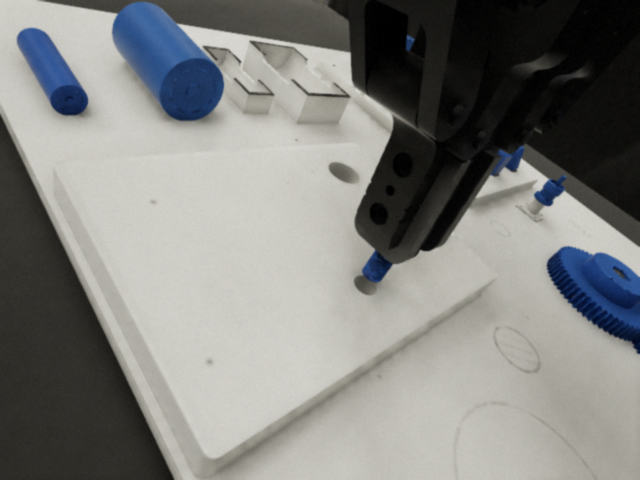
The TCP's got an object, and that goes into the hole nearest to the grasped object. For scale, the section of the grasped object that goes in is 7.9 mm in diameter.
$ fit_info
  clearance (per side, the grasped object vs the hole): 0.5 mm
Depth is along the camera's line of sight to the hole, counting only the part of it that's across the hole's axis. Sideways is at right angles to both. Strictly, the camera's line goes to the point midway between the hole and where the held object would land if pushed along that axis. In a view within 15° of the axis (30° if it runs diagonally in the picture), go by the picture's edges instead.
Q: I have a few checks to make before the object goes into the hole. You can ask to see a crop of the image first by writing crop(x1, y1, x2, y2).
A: crop(290, 230, 390, 330)
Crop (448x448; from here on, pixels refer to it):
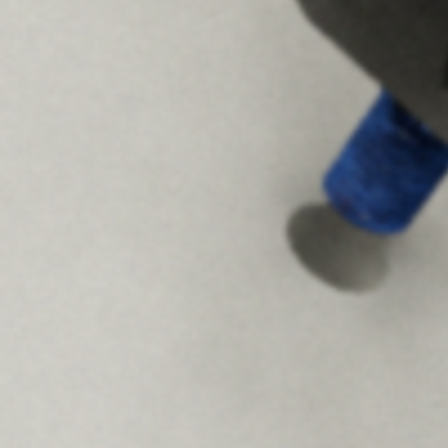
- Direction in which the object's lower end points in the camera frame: [-0.37, 0.70, 0.61]
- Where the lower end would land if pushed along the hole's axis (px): (351, 221)
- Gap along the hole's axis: 2.6 mm
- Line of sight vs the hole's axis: 51°
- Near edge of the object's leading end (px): (348, 225)
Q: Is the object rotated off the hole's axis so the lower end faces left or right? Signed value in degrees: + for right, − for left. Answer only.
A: 0
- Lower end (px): (366, 200)
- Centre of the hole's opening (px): (339, 246)
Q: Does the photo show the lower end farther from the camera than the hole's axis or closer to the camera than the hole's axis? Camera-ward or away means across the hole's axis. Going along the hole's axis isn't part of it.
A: Farther
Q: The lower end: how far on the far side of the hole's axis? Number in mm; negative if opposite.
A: 3.6
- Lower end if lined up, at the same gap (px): (354, 226)
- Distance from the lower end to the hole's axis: 3.7 mm
